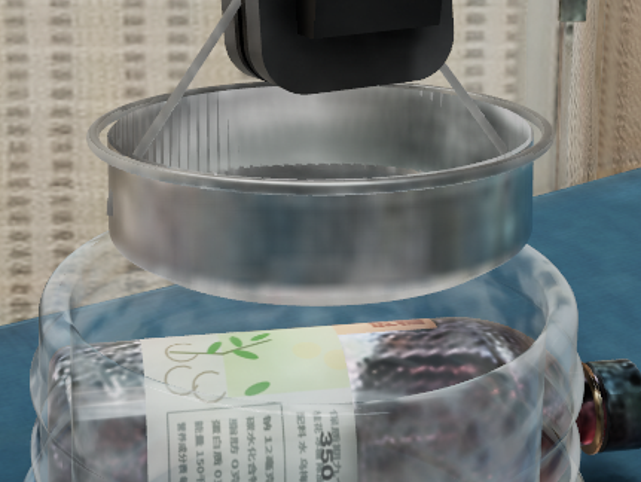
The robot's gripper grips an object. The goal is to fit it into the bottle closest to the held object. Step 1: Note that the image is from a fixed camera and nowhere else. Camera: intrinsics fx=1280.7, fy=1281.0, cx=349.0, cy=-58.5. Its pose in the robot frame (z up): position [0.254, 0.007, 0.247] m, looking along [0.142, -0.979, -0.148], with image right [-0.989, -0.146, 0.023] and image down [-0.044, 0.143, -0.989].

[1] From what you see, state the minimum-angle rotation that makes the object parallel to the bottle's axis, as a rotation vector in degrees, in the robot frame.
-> [-4, -2, 0]

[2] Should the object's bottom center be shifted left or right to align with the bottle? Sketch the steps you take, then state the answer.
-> Bottom at (321,243), bottle at (310,280)
Gap along the axis ≈ 4.5 mm
Pushed straight in, it lands at (320,281)
Its miss has a component of 10.2 px right
Scale that way ≈ 8.92 px/mm
Offset = 10.2 / 8.92 = 1.1 mm
Final answer: Left

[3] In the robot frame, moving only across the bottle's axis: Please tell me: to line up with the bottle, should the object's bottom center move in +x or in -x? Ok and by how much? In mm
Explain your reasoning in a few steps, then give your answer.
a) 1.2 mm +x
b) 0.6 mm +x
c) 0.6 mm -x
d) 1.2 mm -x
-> Move right ≈ -1.1 mm, along [-0.99, -0.16, 0.00]
Move away from the camera ≈ 0.4 mm, along [0.16, -0.99, 0.00]
x: -1.1 × -0.99 + 0.4 × 0.16 = 1.2 mm
Final answer: a

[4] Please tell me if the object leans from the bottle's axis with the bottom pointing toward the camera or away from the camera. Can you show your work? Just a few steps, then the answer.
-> If it were straight, the object would be seen about 68° from end-on
It's seen about 72° from end-on
Its top leans 72 - 68 = 4° away from the camera, so its bottom points toward the camera
Final answer: Toward

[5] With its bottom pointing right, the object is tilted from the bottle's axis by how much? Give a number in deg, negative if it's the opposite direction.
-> 1

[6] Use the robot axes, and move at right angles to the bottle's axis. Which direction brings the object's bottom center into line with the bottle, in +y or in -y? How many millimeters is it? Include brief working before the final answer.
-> Move right ≈ -1.1 mm, along [-0.99, -0.16, 0.00]
Move away from the camera ≈ 0.4 mm, along [0.16, -0.99, 0.00]
y: -1.1 × -0.16 + 0.4 × -0.99 = -0.2 mm
Final answer: -y, 0.2 mm
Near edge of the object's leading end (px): (320,316)
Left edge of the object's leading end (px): (123,244)
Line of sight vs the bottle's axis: 67 degrees
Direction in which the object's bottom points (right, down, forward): [0.00, 1.00, 0.08]
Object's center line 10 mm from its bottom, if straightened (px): (323,156)
